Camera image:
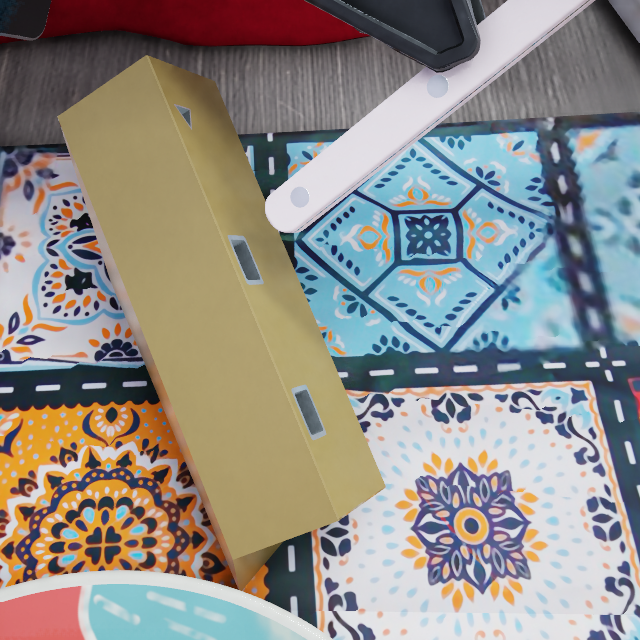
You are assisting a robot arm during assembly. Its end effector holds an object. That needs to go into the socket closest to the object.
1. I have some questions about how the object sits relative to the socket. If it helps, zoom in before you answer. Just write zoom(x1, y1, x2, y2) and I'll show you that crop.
zoom(180, 60, 410, 290)
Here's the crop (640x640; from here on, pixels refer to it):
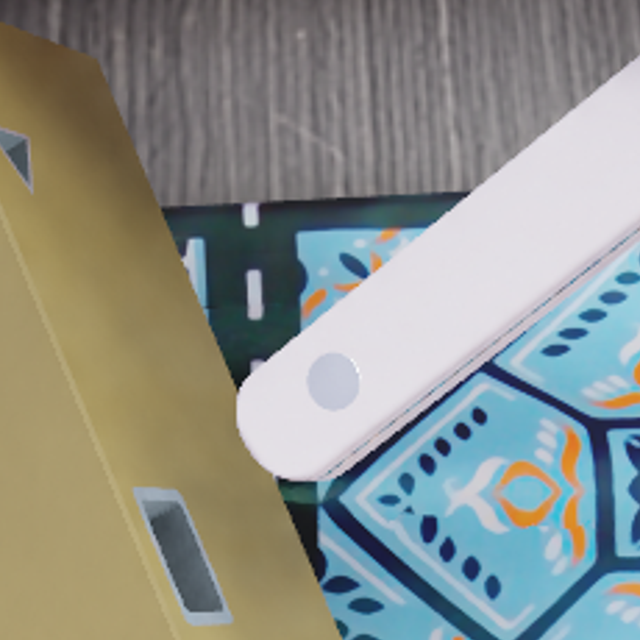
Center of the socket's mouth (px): (183, 556)
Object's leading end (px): (263, 451)
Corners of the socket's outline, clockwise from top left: (139, 499), (180, 501), (225, 611), (186, 612)
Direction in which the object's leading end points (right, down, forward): [-0.75, 0.54, 0.37]
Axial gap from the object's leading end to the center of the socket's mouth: 14.1 mm
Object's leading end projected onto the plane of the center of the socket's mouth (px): (150, 513)

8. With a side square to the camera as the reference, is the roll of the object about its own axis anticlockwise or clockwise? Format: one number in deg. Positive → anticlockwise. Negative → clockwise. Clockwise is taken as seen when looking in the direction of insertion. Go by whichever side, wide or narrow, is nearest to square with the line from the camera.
-15.1

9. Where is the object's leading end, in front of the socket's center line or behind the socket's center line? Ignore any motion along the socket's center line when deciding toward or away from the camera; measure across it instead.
In front

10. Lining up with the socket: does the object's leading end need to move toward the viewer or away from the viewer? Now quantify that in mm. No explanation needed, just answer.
2.0 mm away

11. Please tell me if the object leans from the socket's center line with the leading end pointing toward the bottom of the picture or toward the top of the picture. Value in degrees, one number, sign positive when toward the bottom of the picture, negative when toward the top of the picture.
9.2

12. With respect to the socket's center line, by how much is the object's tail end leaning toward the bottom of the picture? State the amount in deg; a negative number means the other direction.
-9.2

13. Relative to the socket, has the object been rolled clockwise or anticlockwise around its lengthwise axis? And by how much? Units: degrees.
3.3° anticlockwise
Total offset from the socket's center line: 5.7 mm
